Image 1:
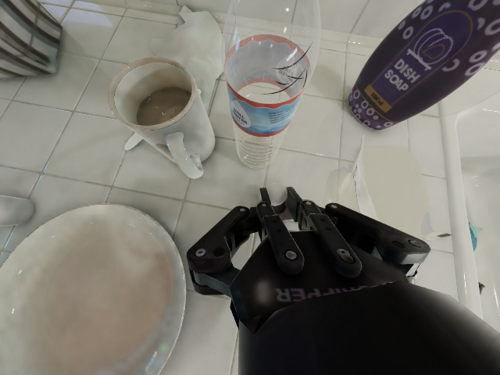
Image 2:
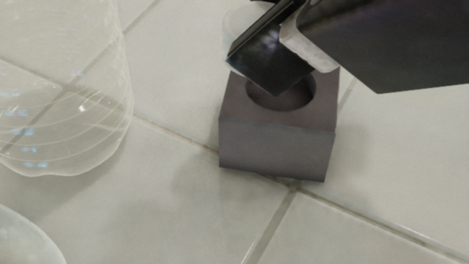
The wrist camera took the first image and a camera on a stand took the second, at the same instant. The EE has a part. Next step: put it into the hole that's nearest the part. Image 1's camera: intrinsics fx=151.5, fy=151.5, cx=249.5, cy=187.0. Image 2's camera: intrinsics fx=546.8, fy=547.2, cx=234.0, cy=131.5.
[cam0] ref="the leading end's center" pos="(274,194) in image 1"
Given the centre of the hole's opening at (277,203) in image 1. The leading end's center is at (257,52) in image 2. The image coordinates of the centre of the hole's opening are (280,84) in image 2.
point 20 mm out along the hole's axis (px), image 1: (280,201)
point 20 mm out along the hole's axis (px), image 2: (284,44)
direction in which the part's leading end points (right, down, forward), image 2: [-0.03, 0.65, 0.76]
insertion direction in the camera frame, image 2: [-0.01, 0.64, 0.77]
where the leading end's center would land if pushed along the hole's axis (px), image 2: (255,92)
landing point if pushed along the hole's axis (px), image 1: (271,197)
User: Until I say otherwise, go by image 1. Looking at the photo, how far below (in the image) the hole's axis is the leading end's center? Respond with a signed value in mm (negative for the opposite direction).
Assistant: -7.8
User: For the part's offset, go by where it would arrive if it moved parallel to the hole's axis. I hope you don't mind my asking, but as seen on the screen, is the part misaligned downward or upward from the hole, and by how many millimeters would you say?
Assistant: Upward, 7.8 mm
